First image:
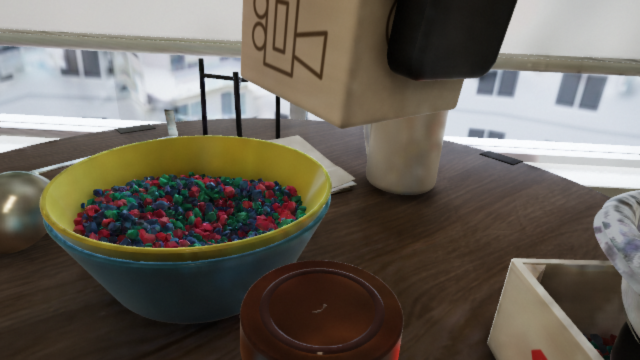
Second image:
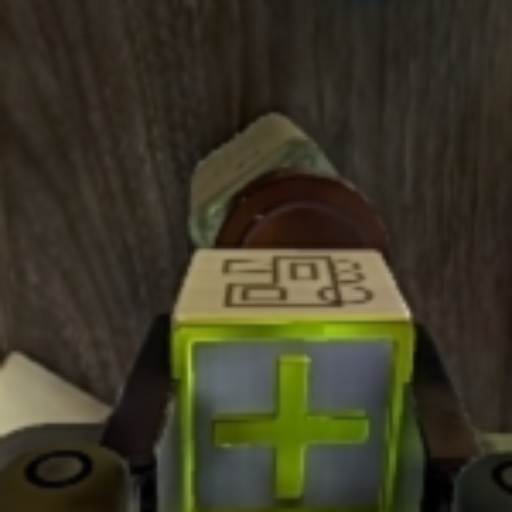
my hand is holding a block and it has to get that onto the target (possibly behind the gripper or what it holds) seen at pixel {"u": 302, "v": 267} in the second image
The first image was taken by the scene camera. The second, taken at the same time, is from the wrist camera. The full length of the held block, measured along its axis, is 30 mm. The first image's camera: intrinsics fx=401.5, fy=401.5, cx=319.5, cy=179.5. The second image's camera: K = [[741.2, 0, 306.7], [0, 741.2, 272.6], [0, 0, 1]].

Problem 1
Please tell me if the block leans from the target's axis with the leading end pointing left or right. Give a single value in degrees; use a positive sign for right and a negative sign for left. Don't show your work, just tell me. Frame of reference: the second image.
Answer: 5
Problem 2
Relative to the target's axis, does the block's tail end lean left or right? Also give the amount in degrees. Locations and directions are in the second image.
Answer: 5 deg left
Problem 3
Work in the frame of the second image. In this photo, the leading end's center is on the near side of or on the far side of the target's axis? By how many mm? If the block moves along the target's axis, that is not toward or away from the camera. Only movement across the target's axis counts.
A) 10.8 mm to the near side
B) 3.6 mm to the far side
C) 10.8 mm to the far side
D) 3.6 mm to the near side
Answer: A
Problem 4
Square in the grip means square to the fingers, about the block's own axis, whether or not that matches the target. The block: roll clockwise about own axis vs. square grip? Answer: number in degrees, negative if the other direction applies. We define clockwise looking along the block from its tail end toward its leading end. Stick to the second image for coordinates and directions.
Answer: -2
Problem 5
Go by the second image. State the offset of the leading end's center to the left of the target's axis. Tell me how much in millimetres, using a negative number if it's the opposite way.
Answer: 7.5
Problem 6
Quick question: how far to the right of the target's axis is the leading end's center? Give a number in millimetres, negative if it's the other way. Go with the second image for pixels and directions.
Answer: -7.5
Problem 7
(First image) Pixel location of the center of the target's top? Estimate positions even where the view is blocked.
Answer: (322, 304)
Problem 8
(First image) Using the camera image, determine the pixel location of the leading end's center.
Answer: (347, 94)
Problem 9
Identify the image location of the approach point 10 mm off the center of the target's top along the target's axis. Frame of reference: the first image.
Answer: (324, 274)
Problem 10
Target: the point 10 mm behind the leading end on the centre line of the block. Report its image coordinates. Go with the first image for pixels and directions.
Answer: (355, 38)
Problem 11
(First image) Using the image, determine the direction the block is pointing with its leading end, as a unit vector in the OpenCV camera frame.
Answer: [-0.12, 0.88, 0.46]
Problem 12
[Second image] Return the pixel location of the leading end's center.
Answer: (286, 336)
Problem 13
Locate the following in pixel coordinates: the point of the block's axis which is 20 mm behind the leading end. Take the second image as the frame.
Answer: (288, 394)
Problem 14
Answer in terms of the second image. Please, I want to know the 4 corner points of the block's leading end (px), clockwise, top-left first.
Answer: (193, 246), (381, 249), (371, 418), (197, 417)
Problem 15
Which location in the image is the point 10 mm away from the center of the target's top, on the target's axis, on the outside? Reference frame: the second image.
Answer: (308, 280)
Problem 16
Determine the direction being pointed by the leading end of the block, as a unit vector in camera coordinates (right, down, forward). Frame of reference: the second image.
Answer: [-0.04, -0.31, 0.95]
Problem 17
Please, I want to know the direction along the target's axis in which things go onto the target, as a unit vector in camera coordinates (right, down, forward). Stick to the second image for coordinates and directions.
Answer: [-0.14, -0.30, 0.94]
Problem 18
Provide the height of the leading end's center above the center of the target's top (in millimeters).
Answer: 60.6
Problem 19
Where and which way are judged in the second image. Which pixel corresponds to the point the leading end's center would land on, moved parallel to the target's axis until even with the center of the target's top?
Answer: (258, 238)
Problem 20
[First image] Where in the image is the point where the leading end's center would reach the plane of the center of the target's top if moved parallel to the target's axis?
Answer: (327, 340)
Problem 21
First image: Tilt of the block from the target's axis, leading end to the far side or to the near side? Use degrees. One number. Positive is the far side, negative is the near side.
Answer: 4
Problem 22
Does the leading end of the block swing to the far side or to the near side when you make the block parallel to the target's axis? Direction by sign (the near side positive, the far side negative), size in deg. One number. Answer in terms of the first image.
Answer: 4
